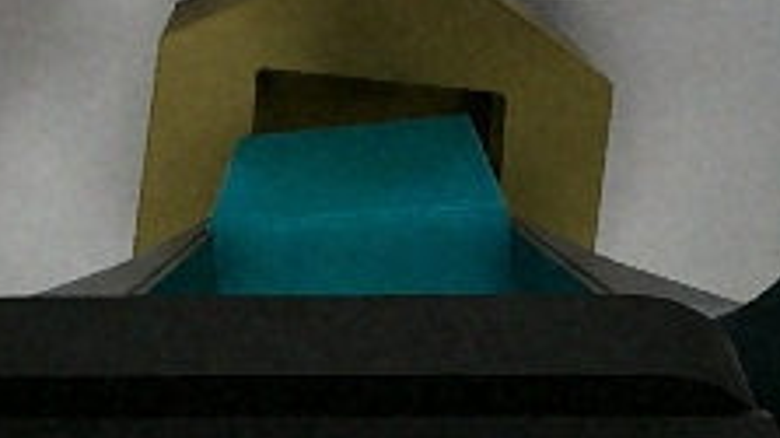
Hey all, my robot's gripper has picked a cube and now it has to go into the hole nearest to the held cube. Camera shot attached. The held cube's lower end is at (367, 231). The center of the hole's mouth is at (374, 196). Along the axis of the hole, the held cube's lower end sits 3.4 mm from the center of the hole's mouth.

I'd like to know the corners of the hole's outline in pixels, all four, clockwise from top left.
(258, 67), (517, 93), (489, 323), (229, 301)

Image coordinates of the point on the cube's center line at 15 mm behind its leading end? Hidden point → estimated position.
(372, 271)

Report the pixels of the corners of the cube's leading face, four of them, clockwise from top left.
(236, 133), (479, 110), (498, 328), (252, 355)

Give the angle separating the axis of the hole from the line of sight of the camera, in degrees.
26

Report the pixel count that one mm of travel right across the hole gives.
5.3

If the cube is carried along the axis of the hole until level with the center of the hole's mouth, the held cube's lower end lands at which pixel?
(366, 222)

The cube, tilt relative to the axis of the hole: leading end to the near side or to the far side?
Far side

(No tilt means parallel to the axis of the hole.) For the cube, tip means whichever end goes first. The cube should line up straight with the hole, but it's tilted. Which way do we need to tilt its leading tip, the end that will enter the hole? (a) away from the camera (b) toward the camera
b

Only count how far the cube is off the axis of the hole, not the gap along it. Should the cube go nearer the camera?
Yes

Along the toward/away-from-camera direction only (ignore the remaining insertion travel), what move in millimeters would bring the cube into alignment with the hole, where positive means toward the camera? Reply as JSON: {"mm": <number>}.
{"mm": 4.5}

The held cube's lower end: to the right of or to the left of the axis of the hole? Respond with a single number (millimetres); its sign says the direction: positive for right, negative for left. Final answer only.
-2.3

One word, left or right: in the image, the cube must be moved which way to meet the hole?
right

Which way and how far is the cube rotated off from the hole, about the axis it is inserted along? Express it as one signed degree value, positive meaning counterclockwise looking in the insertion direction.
+12°

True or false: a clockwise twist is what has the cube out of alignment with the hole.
False

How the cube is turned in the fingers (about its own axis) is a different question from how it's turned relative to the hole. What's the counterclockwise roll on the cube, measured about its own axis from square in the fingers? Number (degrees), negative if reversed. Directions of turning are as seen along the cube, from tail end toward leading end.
5

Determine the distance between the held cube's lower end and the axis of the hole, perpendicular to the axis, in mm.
5.0
